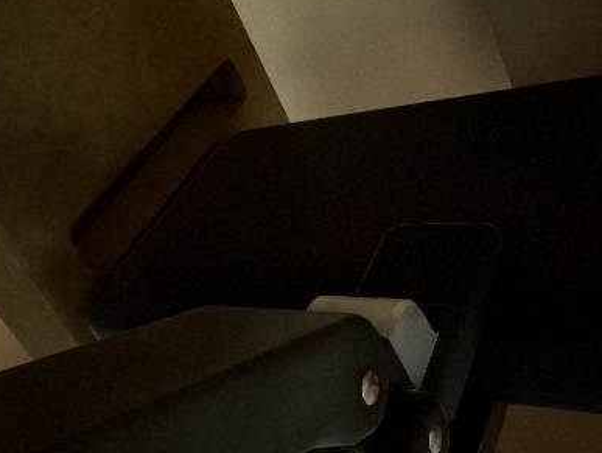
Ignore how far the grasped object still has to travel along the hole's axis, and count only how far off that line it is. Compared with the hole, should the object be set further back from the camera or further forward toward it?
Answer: Further back

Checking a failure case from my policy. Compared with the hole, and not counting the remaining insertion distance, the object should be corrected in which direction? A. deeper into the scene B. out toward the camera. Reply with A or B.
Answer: A

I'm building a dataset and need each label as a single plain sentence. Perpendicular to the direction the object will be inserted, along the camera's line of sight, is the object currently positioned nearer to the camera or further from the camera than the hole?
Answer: It is positioned nearer to the camera.

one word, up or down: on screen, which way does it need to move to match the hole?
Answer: up

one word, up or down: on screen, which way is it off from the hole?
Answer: down

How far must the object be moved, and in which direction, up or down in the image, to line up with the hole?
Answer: 21.1 mm up
